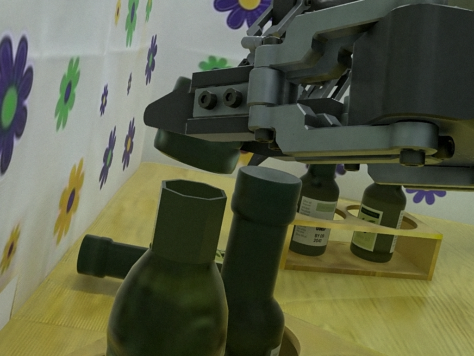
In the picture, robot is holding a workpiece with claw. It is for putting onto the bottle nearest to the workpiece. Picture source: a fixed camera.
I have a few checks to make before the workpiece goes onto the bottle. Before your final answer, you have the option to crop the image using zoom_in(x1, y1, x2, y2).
zoom_in(110, 90, 270, 250)
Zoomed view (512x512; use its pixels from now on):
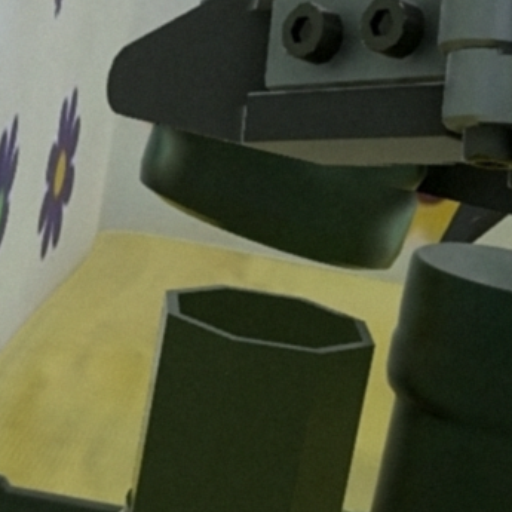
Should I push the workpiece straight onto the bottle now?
No. Tilt the workpiece's top 9° to the left and 5° toward the viewer, pivoting on its bottom. Shift the workpiece 2.5 mm to the right and 2.5 mm away from the viewer. Then slide it straight on.
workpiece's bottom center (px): [263, 230]
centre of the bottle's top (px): [268, 317]
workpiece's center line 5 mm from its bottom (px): [277, 189]
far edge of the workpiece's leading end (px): [264, 214]
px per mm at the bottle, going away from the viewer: 2.1
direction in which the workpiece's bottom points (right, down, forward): [-0.34, 0.93, 0.12]
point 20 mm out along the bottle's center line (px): [299, 153]
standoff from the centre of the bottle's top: 10.8 mm
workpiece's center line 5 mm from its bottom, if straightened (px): [270, 188]
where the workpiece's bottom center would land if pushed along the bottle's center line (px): [246, 318]
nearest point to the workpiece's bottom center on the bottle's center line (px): [285, 229]
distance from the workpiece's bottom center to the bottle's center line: 3.6 mm
